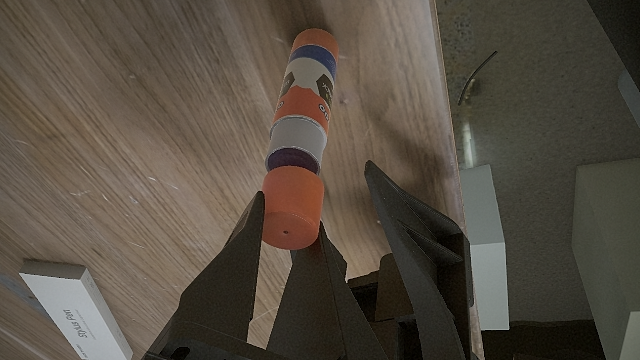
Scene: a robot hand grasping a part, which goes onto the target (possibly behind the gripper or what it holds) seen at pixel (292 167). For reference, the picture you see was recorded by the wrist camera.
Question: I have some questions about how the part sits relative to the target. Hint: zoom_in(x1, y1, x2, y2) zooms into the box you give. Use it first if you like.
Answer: zoom_in(210, 130, 330, 250)
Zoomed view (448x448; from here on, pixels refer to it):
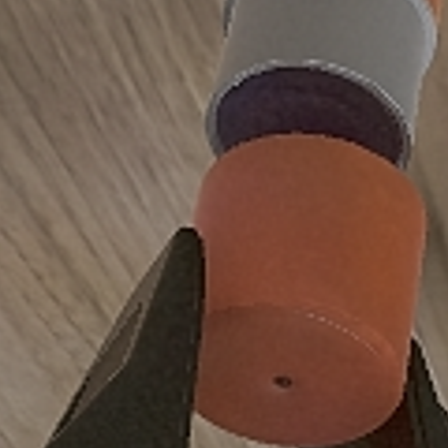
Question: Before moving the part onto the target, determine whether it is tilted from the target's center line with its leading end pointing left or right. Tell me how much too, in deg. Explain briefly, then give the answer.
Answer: Leading end at [312, 214]
20 mm back along its center line: [288, 348]
If it were straight, that would be at [287, 346]
The difference has a component of 1.7 px right
At about 9.1 px/mm, that's 1.7 / 9.1 = 0.2 mm
Its tail end leans asin(0.2 / 20) = 1° that way, so its leading end points left
So: left, 1°
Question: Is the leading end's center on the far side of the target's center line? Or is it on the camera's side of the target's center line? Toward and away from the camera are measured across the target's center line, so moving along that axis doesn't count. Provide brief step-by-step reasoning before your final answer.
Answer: Leading end at [312, 214], target at [307, 138]
Gap along the axis ≈ 6.6 mm
Pushed straight on, it lands at [319, 174]
Its miss has a component of 33.1 px away from the camera
Scale that way ≈ 5.85 px/mm
Offset = 33.1 / 5.85 = 5.7 mm
So: far side
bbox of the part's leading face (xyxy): [197, 133, 426, 288]
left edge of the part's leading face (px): [198, 193]
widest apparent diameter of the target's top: 209 px
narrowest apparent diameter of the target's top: 146 px
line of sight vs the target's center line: 45°
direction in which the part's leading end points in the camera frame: [0.09, -0.73, 0.68]
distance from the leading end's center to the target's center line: 6.1 mm
